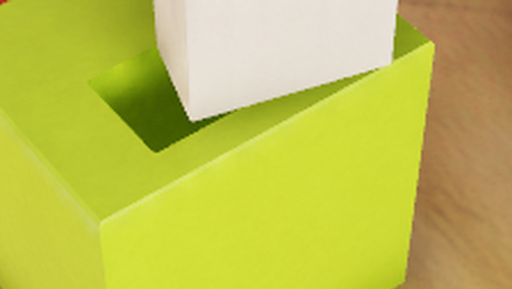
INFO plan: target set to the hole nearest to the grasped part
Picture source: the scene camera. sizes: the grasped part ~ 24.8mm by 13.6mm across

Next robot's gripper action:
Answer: Turn the grasped part 17° counterclockwise, as seen from its rear end. Move the grasped part 7.2 mm left and 1.1 mm to the near side. Then slide it straight in.

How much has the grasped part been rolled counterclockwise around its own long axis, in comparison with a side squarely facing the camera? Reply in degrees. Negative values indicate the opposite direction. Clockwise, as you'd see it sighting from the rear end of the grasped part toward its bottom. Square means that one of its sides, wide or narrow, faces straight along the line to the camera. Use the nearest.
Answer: 20

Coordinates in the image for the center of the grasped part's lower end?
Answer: [271, 56]

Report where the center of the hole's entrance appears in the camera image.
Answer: [211, 68]

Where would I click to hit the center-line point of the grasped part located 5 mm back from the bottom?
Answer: [272, 25]

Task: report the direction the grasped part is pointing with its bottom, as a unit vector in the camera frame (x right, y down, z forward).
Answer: [0.16, 0.54, 0.83]

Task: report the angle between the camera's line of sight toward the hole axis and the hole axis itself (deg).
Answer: 46°

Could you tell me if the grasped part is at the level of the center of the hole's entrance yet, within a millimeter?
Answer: yes

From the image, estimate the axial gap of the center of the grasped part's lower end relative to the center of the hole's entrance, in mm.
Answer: 0.5 mm

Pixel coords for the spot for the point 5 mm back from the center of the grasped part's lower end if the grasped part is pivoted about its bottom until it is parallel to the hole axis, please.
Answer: [272, 24]

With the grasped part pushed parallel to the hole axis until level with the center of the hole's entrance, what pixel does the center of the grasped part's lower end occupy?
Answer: [271, 59]
